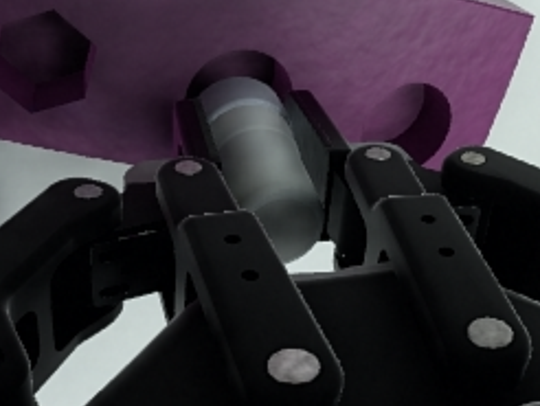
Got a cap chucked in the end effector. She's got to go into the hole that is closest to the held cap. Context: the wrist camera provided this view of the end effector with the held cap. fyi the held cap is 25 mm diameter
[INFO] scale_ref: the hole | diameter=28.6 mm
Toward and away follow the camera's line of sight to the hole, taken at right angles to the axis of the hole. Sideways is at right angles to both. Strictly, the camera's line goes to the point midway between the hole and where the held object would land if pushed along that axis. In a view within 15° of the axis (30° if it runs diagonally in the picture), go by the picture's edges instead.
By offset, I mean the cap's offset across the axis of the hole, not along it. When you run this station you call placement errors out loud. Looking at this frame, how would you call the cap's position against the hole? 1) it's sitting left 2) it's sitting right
1
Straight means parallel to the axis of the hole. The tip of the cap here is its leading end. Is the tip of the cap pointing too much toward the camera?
No
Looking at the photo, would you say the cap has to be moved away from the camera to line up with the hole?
No
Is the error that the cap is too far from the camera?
Yes
